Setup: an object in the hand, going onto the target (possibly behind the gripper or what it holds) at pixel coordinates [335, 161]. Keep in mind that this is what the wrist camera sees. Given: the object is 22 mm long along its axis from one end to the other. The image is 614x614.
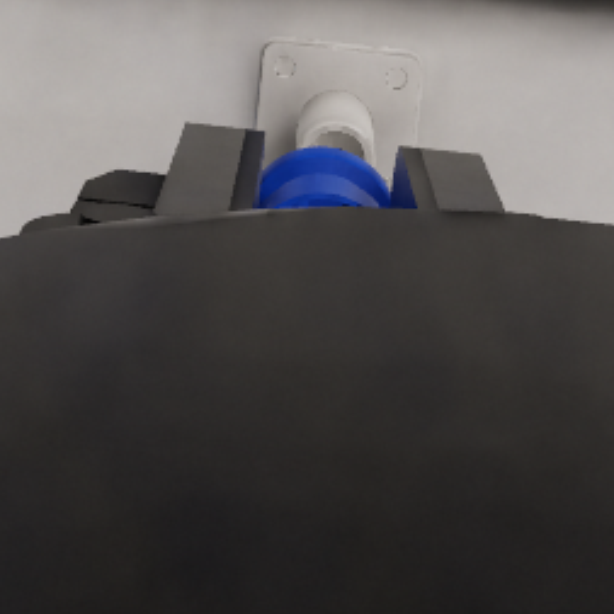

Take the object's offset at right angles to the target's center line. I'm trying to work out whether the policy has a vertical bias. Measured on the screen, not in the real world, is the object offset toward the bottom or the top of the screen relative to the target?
Top
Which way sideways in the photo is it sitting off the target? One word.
left
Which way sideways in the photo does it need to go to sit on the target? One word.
right
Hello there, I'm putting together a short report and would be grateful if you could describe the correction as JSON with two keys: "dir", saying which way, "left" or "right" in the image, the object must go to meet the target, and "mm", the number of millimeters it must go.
{"dir": "right", "mm": 1.6}
